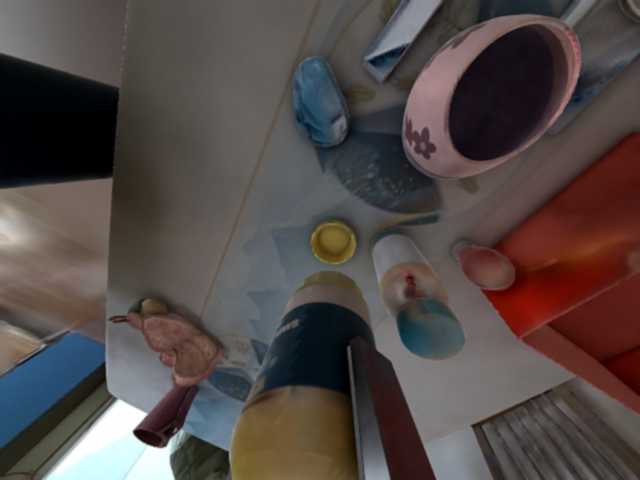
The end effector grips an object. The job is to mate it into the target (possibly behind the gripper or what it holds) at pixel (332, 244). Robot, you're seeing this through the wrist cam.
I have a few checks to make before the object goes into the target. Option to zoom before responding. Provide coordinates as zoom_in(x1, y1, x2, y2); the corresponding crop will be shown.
zoom_in(180, 110, 550, 480)
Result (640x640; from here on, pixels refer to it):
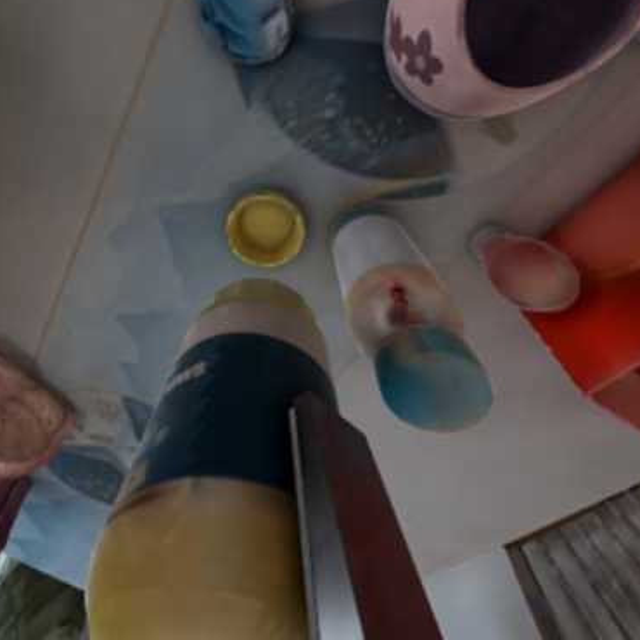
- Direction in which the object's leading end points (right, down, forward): [0.12, -0.35, 0.93]
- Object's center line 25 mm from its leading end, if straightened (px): (253, 365)
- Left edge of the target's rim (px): (228, 226)
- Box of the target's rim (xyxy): [229, 198, 300, 263]
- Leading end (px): (258, 325)

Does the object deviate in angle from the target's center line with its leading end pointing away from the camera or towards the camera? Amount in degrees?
3° away

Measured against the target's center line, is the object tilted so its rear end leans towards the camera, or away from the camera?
Towards
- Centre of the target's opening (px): (264, 232)
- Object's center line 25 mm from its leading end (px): (254, 363)
